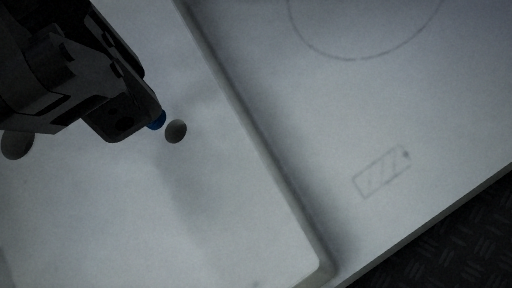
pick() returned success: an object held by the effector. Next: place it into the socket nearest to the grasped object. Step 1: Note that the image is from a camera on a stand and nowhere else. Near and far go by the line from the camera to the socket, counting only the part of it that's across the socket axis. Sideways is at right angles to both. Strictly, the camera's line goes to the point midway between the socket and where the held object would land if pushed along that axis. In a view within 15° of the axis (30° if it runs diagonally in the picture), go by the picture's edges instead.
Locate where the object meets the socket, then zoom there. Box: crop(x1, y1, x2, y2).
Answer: crop(120, 80, 220, 180)
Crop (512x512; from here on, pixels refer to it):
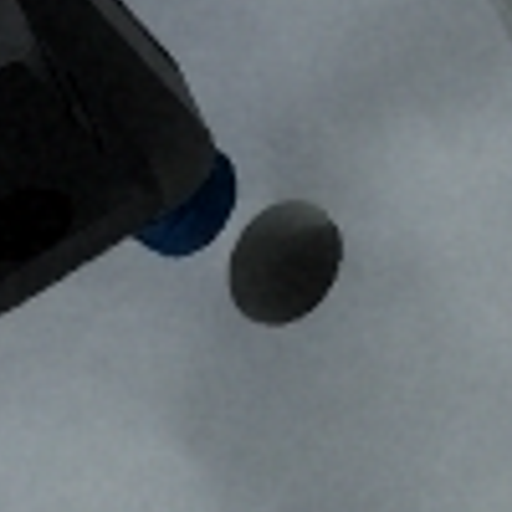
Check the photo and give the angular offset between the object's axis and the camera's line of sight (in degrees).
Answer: 42
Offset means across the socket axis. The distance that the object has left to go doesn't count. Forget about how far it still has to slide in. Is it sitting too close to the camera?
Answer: No
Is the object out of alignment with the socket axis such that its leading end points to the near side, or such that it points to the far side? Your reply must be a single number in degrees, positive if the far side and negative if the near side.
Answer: -2
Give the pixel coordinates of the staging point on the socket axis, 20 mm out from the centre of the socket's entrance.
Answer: [122, 164]
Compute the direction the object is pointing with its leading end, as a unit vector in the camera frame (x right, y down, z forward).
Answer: [0.46, 0.38, 0.80]
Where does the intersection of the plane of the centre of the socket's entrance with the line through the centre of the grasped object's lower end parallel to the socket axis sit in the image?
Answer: [244, 235]
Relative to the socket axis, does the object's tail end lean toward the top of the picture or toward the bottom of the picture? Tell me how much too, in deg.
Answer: 4° up
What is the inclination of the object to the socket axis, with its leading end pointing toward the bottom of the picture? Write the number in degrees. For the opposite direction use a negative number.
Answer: 4
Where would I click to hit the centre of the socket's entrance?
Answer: [283, 261]
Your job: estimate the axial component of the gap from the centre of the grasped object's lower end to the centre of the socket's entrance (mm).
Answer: 6.9
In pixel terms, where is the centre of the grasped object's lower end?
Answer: [189, 203]
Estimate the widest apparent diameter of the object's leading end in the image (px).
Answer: 120
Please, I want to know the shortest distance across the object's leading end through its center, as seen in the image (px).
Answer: 89
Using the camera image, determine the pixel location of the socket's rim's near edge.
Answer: [328, 288]
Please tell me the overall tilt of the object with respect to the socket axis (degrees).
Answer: 4
